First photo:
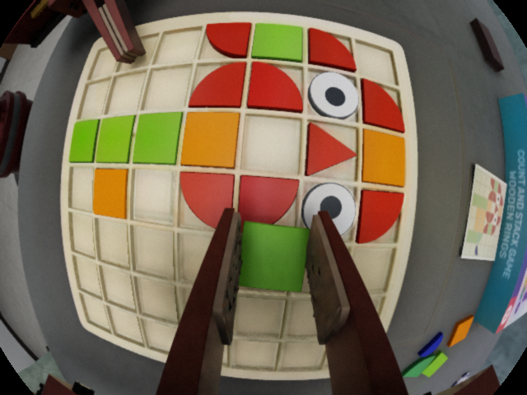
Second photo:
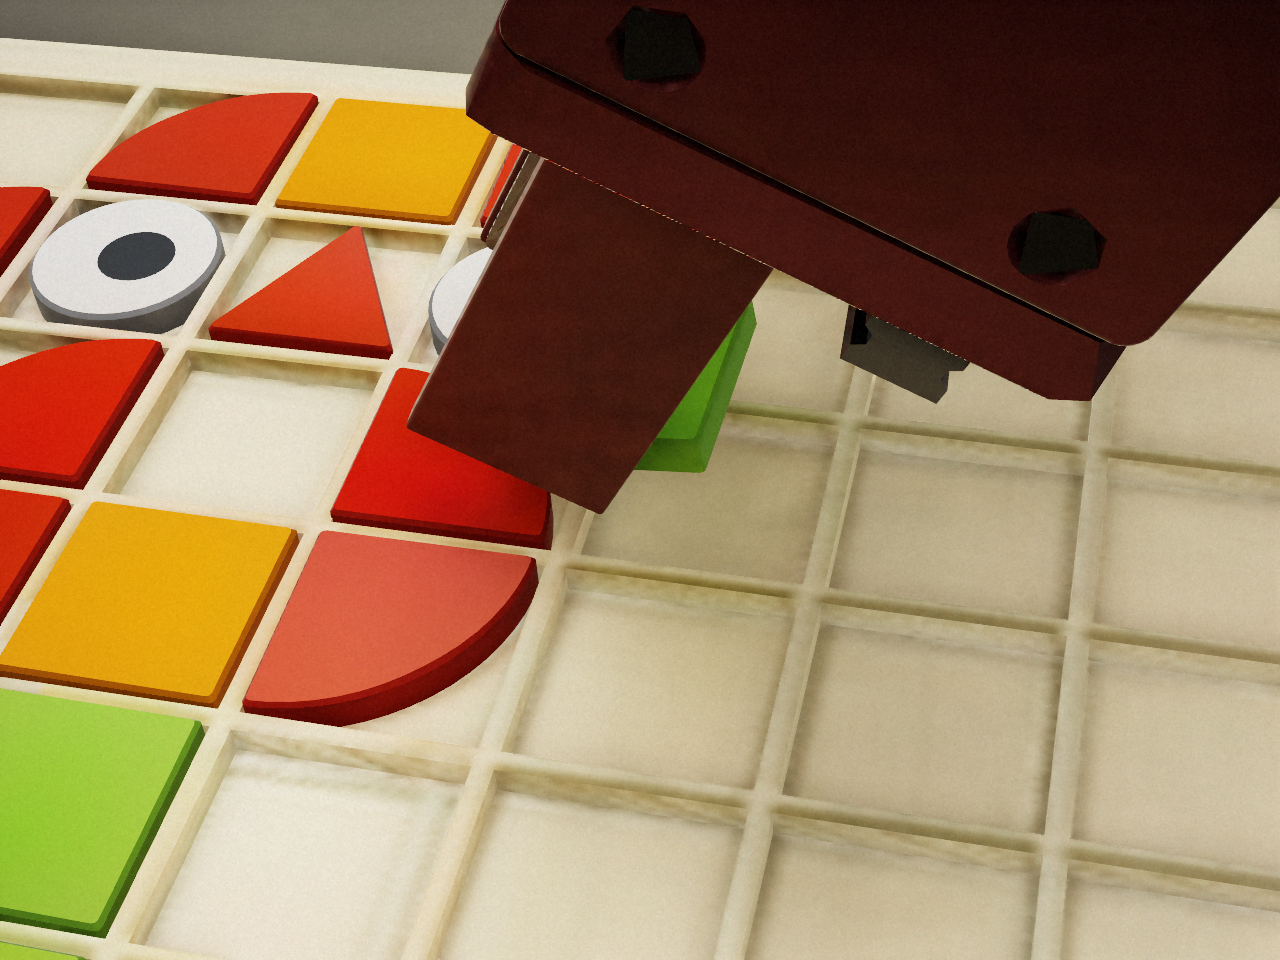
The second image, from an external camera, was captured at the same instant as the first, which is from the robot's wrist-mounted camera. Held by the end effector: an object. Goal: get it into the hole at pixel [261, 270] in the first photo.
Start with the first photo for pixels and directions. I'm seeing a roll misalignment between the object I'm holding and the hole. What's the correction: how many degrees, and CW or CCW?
2° CCW

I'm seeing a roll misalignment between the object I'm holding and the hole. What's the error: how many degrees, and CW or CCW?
2° CW

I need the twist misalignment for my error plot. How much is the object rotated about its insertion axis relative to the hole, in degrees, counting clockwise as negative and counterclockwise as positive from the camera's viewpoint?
-2°

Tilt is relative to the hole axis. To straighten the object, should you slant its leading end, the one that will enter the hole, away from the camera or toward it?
toward

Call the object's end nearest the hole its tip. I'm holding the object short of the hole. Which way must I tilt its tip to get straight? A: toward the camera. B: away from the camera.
A

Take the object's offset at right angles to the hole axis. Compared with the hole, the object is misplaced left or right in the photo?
Right

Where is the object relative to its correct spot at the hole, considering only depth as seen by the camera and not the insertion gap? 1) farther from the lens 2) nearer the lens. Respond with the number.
2
